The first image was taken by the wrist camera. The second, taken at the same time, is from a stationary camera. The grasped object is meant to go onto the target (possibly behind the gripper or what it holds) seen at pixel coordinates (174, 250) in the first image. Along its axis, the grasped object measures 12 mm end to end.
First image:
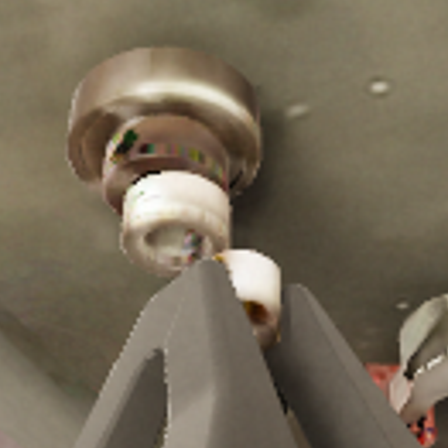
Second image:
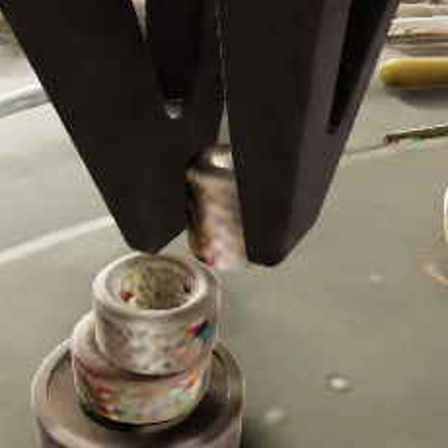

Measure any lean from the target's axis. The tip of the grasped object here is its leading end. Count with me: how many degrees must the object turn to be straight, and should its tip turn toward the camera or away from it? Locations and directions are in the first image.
2.9 degrees, toward the camera.

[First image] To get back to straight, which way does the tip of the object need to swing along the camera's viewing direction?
Toward the camera

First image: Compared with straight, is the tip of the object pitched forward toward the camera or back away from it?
The tip is pitched back away from the camera.

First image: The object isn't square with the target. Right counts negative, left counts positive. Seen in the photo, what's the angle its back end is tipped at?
3.0°

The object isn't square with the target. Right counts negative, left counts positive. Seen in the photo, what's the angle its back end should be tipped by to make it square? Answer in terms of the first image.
-3.0°

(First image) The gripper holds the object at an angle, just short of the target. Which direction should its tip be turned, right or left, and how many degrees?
Left, 3.0 degrees

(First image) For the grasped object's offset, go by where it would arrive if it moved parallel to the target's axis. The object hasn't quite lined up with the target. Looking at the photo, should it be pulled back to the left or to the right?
It should be pulled back to the left.
